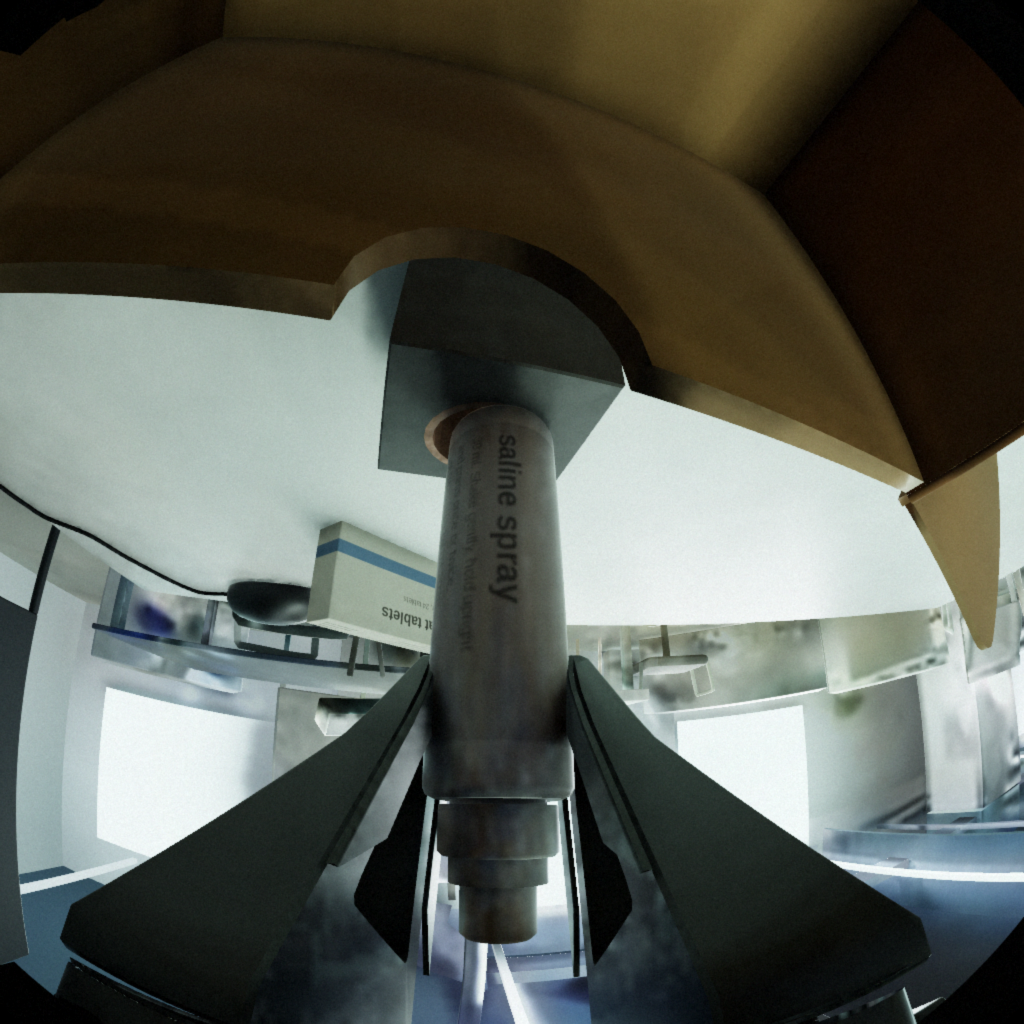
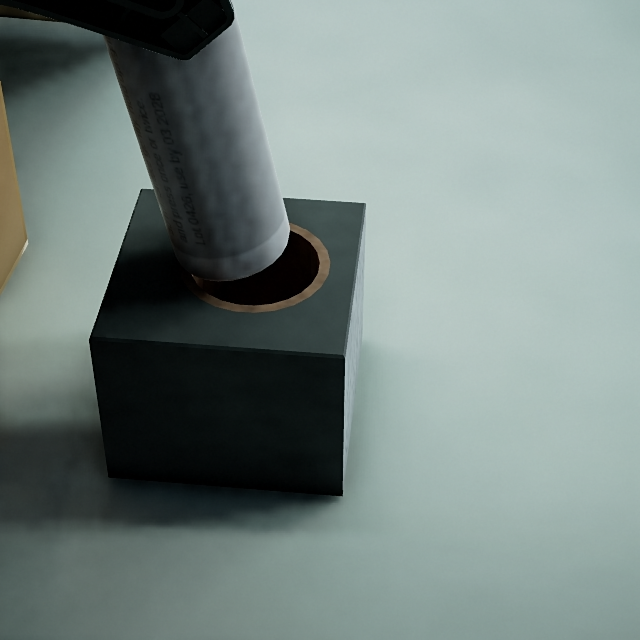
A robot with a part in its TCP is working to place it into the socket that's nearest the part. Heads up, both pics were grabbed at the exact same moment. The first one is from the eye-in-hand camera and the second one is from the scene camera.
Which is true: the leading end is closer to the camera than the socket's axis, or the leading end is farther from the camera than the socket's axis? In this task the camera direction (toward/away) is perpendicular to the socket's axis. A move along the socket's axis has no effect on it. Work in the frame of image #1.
Closer

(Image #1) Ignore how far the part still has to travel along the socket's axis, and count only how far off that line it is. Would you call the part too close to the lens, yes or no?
Yes

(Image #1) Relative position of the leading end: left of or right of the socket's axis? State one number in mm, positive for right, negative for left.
4.2

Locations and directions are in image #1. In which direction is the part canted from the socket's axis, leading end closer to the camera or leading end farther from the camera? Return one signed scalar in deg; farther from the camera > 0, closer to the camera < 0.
11

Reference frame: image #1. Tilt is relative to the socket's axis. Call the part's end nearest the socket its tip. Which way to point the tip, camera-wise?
Toward the camera.
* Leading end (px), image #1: (501, 439)
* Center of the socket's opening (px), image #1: (486, 441)
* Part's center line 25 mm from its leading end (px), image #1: (500, 513)
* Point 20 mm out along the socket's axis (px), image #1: (484, 505)
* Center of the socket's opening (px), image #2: (255, 263)
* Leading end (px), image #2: (234, 246)
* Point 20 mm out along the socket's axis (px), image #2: (252, 193)
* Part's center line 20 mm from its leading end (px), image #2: (214, 178)
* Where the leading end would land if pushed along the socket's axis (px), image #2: (234, 253)
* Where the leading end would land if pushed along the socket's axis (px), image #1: (501, 432)

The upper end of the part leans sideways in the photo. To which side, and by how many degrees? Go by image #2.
Left, 11°

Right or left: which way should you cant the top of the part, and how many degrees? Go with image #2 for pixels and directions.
Right, 11 degrees

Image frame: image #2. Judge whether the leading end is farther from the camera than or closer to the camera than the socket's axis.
Farther
